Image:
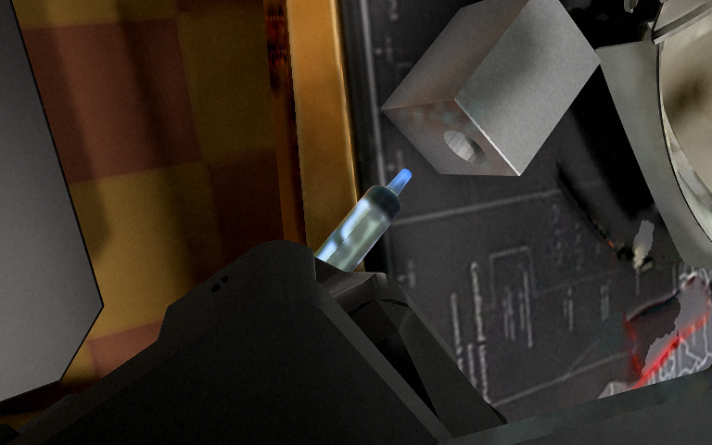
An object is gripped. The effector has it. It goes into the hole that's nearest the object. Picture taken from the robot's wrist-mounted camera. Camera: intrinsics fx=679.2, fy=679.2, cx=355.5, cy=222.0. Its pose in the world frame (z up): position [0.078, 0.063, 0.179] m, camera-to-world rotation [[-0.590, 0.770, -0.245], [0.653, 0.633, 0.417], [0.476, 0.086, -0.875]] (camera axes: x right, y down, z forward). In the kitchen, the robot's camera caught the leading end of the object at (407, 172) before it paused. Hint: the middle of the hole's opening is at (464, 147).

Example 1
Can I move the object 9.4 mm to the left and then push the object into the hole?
Not yet. That move goes the wrong way. Swing the object's back end 13° further from the camera, pivoting on its leading end. Shift the object 9.4 mm to the right. Then guide it straight in.

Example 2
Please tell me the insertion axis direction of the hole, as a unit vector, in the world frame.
[-1.00, 0.00, 0.00]

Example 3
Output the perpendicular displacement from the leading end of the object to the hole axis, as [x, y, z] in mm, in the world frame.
[0.0, 8.5, 4.1]

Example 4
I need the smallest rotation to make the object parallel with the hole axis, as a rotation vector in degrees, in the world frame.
[0, 11, 7]

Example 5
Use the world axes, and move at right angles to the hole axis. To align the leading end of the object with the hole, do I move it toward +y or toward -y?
+y

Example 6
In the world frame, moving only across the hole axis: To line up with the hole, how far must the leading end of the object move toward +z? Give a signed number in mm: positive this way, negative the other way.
4.1

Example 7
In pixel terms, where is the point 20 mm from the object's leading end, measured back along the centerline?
(370, 217)

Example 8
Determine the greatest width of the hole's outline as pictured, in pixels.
50

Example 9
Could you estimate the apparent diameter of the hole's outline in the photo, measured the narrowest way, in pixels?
21

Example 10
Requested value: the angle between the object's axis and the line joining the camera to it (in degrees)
57

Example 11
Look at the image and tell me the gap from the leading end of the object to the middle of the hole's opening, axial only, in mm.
17.8

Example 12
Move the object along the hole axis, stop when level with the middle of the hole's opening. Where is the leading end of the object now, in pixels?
(440, 128)

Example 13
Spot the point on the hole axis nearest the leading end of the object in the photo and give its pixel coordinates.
(432, 191)
